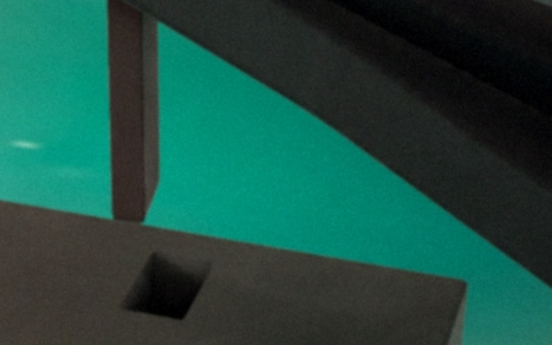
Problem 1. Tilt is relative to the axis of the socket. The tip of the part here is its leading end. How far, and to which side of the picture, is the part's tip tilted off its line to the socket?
3° to the right
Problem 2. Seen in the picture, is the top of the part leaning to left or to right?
left
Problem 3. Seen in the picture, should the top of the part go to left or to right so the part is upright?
right
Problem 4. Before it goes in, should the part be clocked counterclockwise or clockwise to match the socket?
clockwise
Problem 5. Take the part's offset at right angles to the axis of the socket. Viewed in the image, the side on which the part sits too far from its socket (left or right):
Left
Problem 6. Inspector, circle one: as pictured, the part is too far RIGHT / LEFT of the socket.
Left
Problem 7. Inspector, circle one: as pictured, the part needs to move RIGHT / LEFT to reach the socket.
Right
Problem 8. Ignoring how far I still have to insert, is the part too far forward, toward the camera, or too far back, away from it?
It's too far back.
